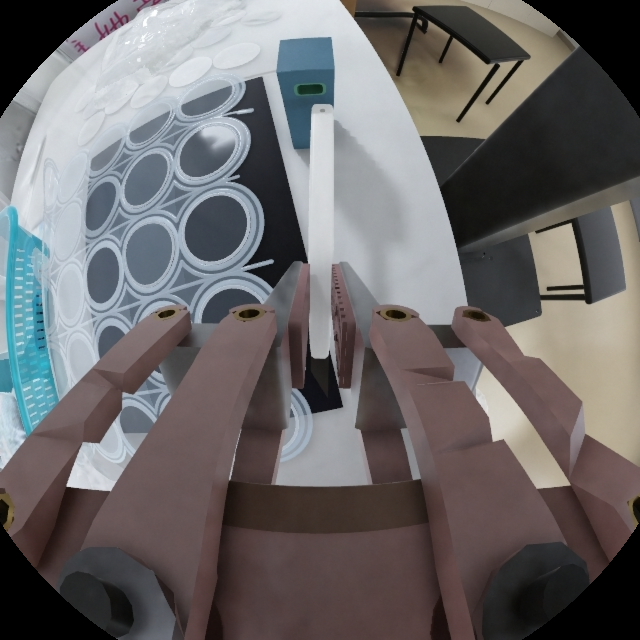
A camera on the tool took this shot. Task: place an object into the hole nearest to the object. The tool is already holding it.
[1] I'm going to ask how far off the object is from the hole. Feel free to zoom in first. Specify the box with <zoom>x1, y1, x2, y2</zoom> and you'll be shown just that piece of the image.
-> <zoom>280, 60, 380, 160</zoom>
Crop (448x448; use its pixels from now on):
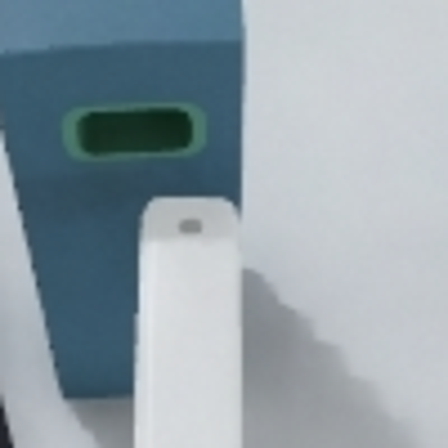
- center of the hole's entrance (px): (134, 131)
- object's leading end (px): (190, 205)
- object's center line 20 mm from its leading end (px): (189, 314)
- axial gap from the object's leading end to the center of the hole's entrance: 9.1 mm
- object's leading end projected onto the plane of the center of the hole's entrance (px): (188, 160)
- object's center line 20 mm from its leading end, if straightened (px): (195, 317)
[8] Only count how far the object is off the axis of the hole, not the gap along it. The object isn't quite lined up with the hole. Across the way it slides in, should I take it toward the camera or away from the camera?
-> toward
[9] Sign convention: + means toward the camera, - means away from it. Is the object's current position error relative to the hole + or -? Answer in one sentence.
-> The error is -.
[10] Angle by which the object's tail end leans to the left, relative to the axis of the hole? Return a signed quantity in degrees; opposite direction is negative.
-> 2
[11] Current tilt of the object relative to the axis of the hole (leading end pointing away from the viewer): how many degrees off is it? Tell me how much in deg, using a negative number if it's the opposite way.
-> 1
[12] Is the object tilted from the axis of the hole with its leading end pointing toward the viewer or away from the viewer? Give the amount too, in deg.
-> 1 degree away
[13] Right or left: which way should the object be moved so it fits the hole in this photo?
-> left
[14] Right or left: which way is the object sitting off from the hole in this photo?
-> right
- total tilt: 2 degrees
